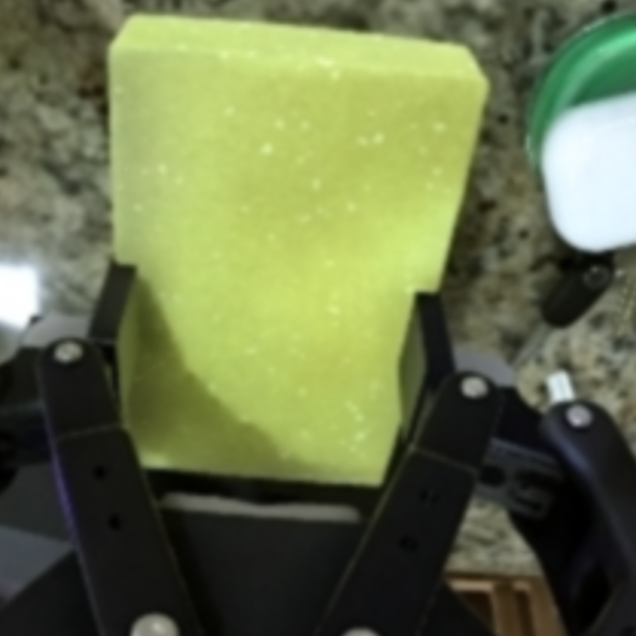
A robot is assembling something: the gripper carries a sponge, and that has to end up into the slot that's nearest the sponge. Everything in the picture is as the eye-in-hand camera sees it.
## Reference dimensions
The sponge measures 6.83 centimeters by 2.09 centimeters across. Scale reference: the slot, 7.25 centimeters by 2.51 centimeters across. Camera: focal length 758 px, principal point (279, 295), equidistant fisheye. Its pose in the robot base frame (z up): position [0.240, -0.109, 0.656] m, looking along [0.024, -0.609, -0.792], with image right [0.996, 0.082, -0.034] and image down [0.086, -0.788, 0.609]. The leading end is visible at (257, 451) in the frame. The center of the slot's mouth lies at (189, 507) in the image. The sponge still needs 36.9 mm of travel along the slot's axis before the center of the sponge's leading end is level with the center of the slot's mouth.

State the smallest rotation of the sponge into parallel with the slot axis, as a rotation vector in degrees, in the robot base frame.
[-1, 0, -10]
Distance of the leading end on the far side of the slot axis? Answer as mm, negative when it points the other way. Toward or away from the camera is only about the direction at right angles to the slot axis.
-1.2
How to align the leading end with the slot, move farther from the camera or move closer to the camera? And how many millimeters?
1.2 mm farther
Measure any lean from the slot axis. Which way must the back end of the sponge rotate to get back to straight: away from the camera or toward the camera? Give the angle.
Away from the camera, 2.2°
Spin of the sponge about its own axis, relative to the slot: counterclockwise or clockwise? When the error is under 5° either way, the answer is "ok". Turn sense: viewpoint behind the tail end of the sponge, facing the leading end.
ok
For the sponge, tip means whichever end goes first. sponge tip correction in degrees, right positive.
-9.3
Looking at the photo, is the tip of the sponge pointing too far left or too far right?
It's pointing too far right.
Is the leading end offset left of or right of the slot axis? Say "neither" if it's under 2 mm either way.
Right
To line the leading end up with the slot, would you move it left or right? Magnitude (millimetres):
13.6 mm left
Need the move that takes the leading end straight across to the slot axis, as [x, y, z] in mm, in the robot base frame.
[-13.0, 2.3, -3.5]
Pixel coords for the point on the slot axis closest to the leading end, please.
(211, 432)
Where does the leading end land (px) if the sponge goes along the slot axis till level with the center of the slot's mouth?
(230, 524)
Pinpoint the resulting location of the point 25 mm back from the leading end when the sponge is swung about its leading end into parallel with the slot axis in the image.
(280, 389)
